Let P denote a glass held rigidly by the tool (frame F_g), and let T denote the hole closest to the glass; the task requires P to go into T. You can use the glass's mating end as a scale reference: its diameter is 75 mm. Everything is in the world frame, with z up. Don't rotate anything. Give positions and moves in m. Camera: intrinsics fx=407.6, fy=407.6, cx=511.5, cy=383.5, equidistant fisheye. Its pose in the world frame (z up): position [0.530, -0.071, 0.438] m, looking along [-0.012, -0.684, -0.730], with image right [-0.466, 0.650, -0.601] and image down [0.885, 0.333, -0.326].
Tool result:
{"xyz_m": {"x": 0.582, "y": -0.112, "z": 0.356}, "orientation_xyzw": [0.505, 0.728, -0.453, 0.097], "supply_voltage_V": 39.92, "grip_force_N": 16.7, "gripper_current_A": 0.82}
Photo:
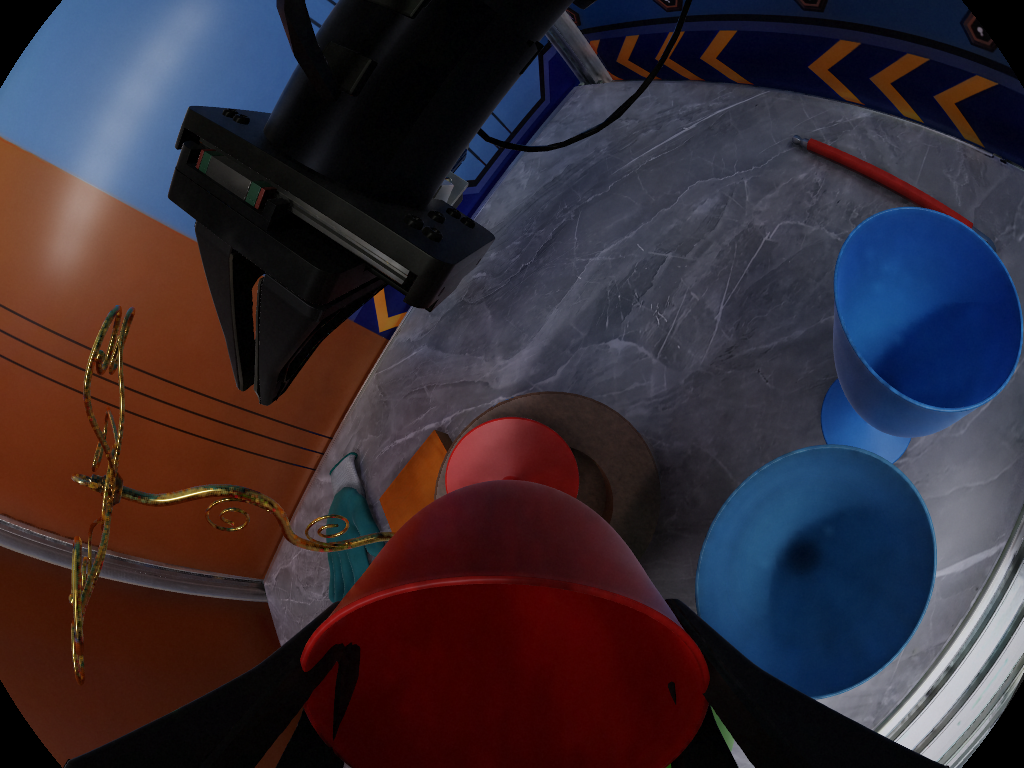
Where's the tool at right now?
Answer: {"x": 0.582, "y": -0.112, "z": 0.356}
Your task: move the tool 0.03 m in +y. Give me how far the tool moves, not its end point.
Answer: {"x": 0.000, "y": 0.030, "z": 0.000}
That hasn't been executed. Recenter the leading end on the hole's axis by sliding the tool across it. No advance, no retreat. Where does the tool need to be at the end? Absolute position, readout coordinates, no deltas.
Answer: {"x": 0.589, "y": -0.090, "z": 0.336}
